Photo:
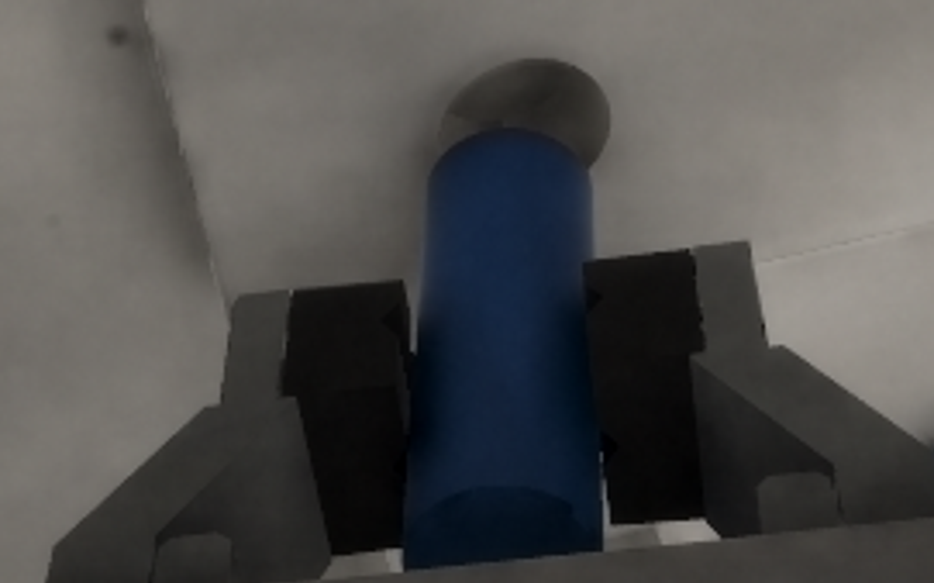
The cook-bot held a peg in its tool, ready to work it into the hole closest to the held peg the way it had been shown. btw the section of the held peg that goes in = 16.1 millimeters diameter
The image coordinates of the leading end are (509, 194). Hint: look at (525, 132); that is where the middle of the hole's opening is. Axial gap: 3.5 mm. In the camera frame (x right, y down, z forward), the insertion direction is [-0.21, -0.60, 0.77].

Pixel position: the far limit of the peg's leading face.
(531, 259)
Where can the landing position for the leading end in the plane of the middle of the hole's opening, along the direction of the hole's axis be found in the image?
(502, 172)
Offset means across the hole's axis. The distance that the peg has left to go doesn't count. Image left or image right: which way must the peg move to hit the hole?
Image right
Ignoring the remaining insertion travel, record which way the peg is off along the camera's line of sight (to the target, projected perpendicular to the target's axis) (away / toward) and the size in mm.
Away, 3.7 mm
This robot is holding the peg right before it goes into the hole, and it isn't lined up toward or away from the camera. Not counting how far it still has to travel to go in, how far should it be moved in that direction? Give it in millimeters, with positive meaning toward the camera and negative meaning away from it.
+3.7 mm
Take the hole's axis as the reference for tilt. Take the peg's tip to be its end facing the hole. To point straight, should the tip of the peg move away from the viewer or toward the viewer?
toward
